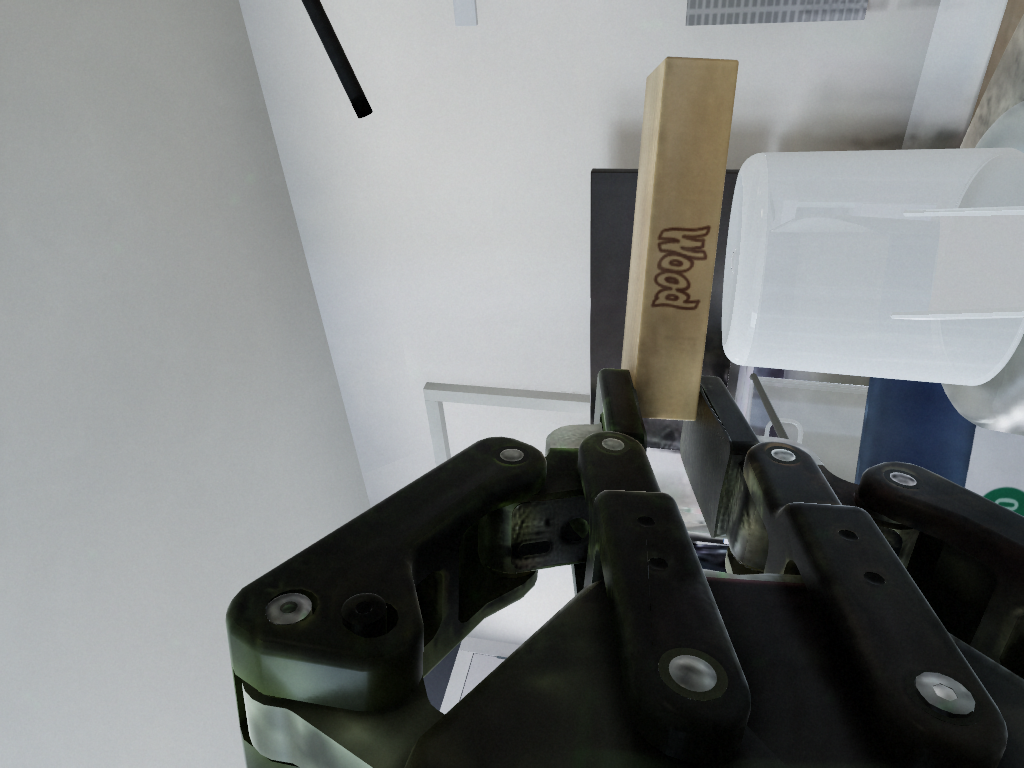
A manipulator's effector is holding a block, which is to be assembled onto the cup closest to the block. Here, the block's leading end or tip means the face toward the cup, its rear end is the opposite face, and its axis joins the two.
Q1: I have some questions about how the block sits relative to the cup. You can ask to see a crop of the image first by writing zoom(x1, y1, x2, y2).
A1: zoom(390, 0, 1000, 610)
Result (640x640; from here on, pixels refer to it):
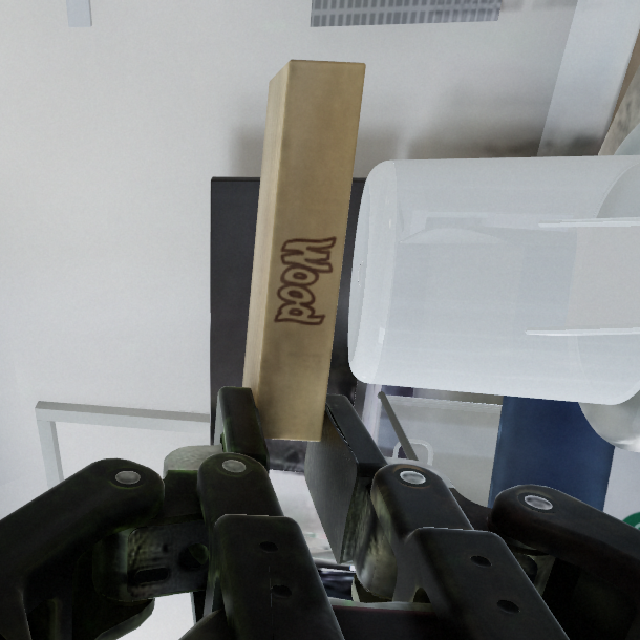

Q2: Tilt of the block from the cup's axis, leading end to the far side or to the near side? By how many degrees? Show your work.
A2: If it were straight, the block would be seen about 88° from end-on
It's seen about 76° from end-on
Its rear end leans 88 - 76 = 12° to the near side, so its leading end points to the far side
Answer: far side, 12 deg

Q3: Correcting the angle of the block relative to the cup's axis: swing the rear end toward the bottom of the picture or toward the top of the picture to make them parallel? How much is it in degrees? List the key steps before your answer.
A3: Leading end at (328, 260)
10 mm back along its center line: (281, 258)
If it were straight, that would be at (281, 259)
The difference has a component of 0.5 px toward the top of the picture
At about 4.72 px/mm, that's 0.5 / 4.72 = 0.1 mm
Its rear end leans asin(0.1 / 10) = 1° that way, so its leading end points toward the bottom of the picture
Answer: down, 1 deg

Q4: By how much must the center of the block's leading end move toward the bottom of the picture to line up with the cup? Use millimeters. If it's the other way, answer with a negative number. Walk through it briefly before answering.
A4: Leading end at (328, 260), cup at (358, 273)
Gap along the axis ≈ 5.8 mm
Pushed straight on, it lands at (356, 261)
Its miss has a component of 12.1 px toward the top of the picture
Scale that way ≈ 4.88 px/mm
Offset = 12.1 / 4.88 = 2.5 mm
Answer: +2.5
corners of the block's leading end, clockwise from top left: (335, 83), (367, 62), (321, 442), (299, 411)
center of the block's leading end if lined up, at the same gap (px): (328, 272)
